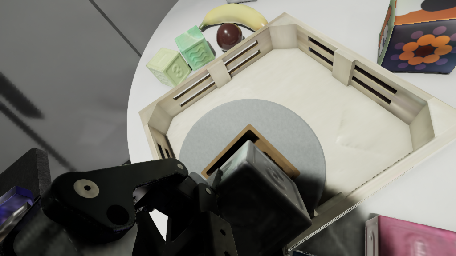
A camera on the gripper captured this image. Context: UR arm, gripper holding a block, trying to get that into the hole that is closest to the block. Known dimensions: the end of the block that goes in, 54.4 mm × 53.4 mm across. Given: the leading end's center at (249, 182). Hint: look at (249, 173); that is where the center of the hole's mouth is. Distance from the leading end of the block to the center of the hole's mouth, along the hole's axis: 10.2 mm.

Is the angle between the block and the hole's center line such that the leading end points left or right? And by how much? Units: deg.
2 degrees right
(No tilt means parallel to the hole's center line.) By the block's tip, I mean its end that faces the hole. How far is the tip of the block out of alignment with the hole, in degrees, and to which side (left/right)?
2 degrees, right
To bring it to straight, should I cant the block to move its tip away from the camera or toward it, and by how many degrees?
Tip away from the camera, 2°
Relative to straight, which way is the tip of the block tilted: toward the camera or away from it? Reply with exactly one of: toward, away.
toward
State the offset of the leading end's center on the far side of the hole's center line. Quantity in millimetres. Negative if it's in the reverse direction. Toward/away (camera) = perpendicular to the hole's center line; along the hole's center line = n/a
5
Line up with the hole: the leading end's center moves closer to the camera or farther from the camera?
closer
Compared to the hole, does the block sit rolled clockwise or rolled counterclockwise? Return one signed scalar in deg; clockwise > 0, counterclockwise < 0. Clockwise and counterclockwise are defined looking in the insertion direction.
0
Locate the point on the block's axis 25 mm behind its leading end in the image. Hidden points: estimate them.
(248, 197)
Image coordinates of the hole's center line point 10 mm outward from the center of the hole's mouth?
(249, 177)
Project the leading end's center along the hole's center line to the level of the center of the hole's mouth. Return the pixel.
(249, 178)
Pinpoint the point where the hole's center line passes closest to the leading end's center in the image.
(249, 177)
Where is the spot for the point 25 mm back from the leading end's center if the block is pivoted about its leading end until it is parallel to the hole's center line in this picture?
(249, 196)
